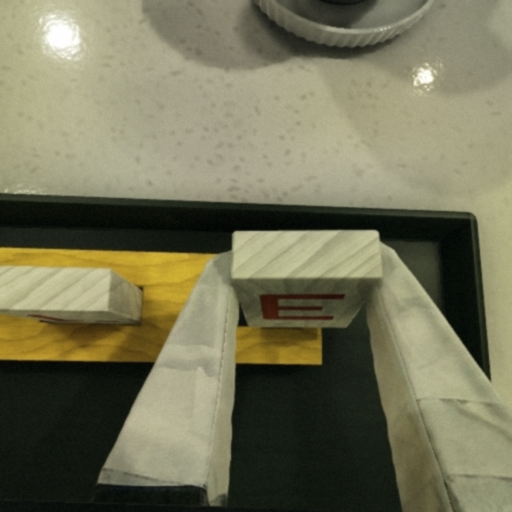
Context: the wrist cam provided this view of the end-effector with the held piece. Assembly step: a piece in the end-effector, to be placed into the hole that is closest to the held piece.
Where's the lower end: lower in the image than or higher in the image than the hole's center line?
Lower
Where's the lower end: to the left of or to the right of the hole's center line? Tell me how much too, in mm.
Right, 15.2 mm
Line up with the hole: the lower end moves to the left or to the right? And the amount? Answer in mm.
Left, 15.2 mm
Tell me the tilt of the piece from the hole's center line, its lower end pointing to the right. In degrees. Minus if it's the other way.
6.8
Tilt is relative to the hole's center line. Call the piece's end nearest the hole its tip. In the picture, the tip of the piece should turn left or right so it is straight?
left
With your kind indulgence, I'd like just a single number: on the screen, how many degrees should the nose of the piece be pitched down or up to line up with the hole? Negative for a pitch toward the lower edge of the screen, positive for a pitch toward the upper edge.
+8.5°
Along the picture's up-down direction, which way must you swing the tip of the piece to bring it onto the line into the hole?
Upward
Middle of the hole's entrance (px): (251, 307)
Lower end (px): (297, 310)
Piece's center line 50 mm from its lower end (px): (304, 262)
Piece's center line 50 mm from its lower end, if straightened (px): (330, 292)
